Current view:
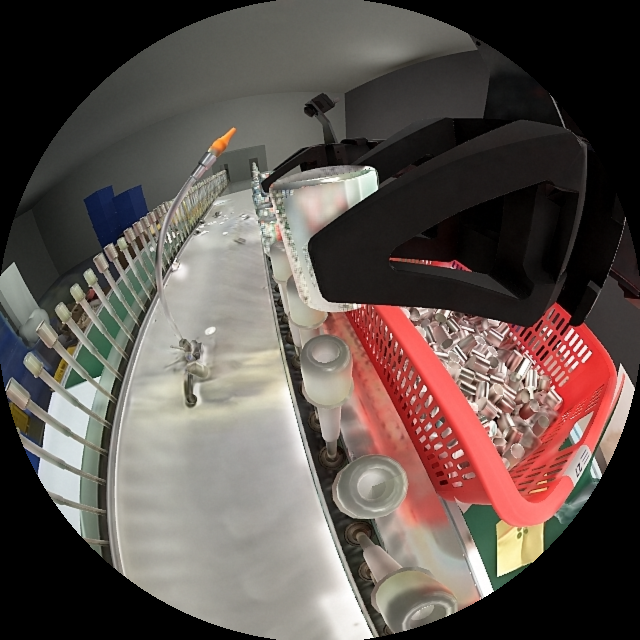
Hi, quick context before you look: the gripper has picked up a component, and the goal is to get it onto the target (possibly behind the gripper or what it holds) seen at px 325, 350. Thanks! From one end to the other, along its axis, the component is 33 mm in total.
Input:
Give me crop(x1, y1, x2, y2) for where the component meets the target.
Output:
crop(170, 130, 490, 450)
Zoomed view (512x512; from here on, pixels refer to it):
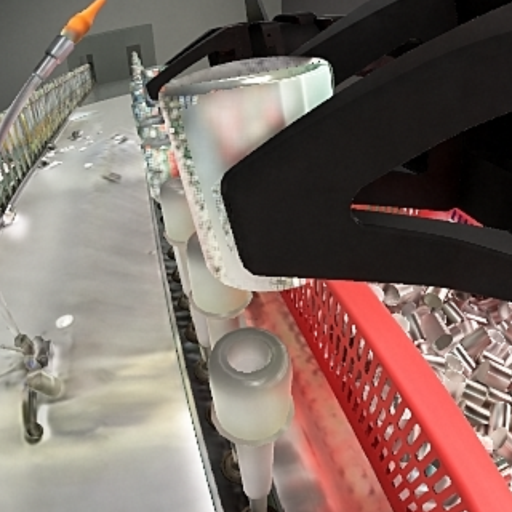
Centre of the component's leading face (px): (273, 245)
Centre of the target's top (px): (249, 352)
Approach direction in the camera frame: [0.04, 0.72, 0.69]
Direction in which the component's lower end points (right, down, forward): [0.18, 0.73, 0.66]
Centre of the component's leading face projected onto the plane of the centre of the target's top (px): (271, 342)
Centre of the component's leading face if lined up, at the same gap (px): (245, 256)

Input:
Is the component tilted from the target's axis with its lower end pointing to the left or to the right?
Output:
Right

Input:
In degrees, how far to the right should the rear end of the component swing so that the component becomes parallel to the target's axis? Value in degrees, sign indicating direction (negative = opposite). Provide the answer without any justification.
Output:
8

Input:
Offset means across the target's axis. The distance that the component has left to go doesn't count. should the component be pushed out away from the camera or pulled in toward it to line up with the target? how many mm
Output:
pulled in toward the camera, 3.2 mm

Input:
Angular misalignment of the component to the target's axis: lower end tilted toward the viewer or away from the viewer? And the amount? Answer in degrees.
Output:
Toward, 1°
